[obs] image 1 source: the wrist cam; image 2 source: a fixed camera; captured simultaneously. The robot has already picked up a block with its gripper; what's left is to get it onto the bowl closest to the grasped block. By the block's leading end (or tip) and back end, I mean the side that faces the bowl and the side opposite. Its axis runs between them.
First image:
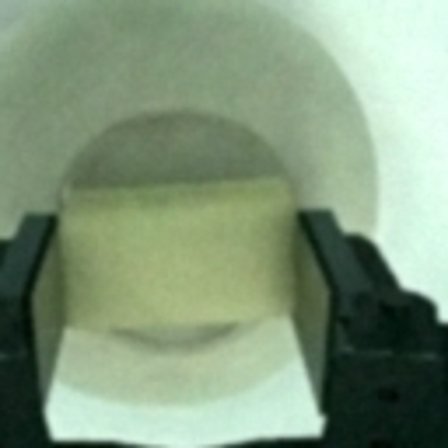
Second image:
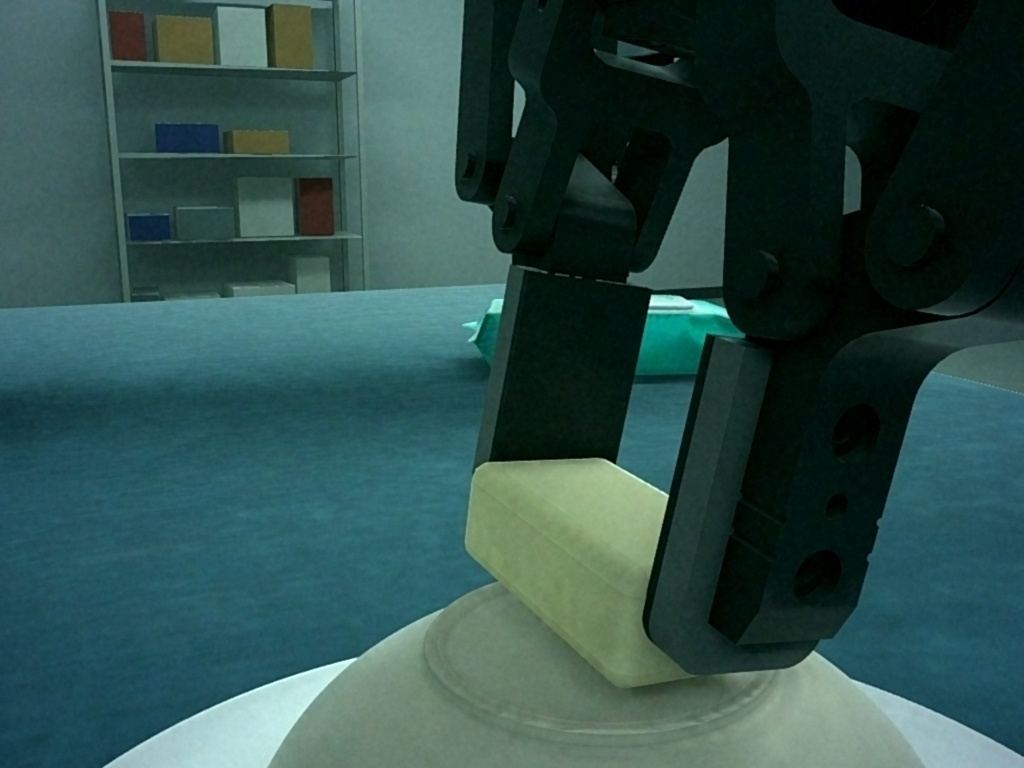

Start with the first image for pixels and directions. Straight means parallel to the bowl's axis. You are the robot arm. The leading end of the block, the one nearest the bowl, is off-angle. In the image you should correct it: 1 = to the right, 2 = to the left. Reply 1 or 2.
2

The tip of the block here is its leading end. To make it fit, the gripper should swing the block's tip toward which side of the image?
Left

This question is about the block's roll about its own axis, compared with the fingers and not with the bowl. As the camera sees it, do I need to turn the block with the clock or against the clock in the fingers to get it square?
with

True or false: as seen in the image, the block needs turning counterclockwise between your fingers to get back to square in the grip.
False

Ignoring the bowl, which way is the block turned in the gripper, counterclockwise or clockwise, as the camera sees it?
It's turned counterclockwise in the gripper.

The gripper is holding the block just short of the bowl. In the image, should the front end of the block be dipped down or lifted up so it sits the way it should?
down

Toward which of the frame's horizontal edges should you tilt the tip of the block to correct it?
Toward the bottom edge
